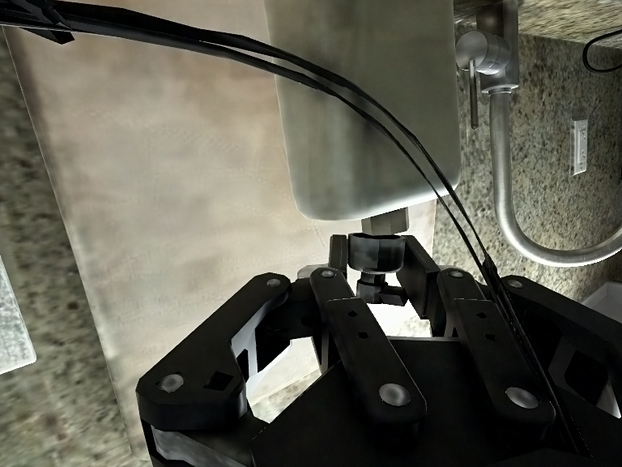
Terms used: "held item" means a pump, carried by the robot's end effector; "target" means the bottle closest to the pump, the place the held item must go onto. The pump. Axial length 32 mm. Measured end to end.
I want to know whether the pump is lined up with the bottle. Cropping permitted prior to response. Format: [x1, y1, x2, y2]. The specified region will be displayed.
[290, 200, 410, 320]
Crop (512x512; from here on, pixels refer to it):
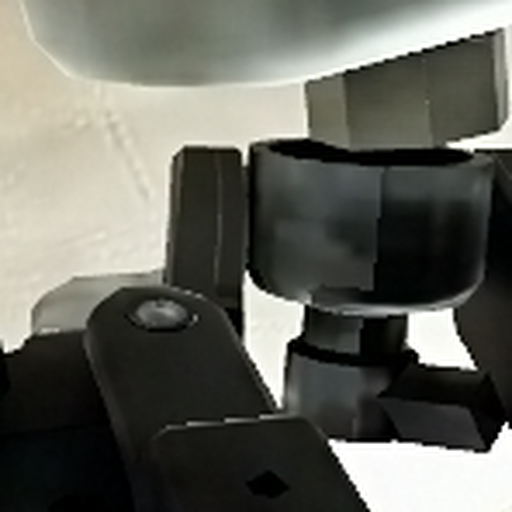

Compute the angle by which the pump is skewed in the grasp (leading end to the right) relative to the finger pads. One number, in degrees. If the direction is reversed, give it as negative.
3

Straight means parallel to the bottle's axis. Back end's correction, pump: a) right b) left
a

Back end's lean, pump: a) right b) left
b

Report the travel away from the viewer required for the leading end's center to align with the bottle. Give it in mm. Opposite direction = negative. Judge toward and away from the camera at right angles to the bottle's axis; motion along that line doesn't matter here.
-7.7

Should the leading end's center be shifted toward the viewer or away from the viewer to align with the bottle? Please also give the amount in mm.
Toward, 7.7 mm

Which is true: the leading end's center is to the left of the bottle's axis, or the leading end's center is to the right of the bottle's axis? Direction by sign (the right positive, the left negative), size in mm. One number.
-4.2

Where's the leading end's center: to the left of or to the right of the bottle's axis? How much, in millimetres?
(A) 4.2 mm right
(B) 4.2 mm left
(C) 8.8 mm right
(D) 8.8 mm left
B

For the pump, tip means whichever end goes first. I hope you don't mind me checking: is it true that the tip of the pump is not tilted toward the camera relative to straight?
Yes

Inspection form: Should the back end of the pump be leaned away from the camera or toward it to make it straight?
The back end should be leaned 5° away from the camera.

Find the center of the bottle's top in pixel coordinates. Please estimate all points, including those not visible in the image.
(409, 126)

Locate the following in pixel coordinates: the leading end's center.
(369, 146)

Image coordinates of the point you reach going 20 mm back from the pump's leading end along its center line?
(354, 330)

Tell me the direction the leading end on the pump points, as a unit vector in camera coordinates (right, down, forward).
[0.05, -0.99, -0.15]

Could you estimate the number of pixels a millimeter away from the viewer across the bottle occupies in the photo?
2.2

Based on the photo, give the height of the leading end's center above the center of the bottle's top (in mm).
3.6 mm

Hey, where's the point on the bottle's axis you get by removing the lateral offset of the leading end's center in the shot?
(412, 161)

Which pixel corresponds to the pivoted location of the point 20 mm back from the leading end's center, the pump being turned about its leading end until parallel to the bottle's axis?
(386, 326)

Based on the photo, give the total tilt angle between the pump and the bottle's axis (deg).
11°

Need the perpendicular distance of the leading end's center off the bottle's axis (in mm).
8.8 mm
